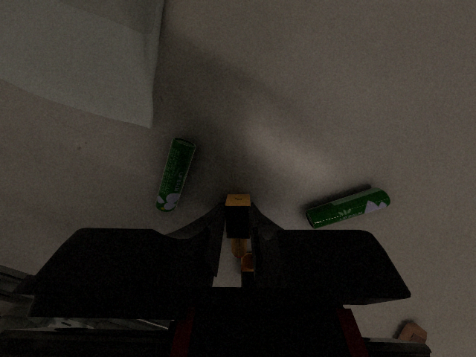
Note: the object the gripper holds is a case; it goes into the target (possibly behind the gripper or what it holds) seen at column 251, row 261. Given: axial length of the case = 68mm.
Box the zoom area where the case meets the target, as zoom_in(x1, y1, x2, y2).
zoom_in(190, 200, 290, 300)
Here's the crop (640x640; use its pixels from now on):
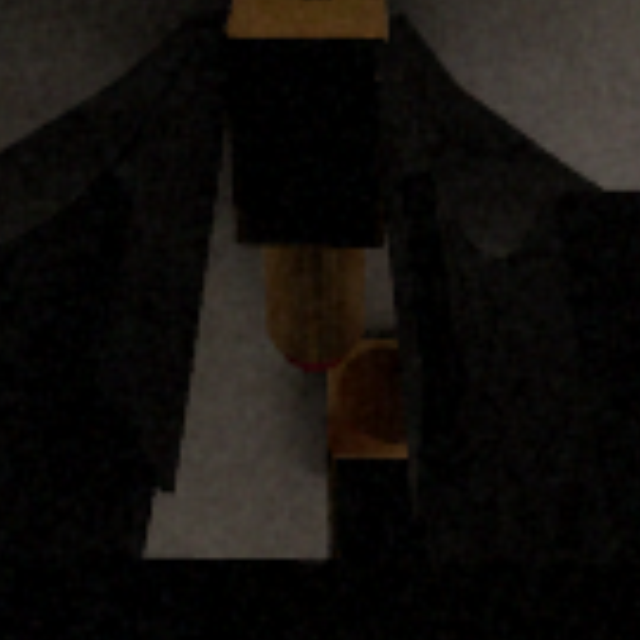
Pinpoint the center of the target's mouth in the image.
[392, 391]
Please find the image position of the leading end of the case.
[315, 343]
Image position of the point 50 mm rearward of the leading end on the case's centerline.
[311, 99]
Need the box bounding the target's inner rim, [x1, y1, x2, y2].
[337, 346, 447, 443]
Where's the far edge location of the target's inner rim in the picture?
[389, 345]
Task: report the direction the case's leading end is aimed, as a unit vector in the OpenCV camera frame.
[0.02, 0.94, 0.35]
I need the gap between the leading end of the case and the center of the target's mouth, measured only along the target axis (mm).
9.8 mm
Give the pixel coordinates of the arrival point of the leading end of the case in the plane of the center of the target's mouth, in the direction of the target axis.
[316, 385]
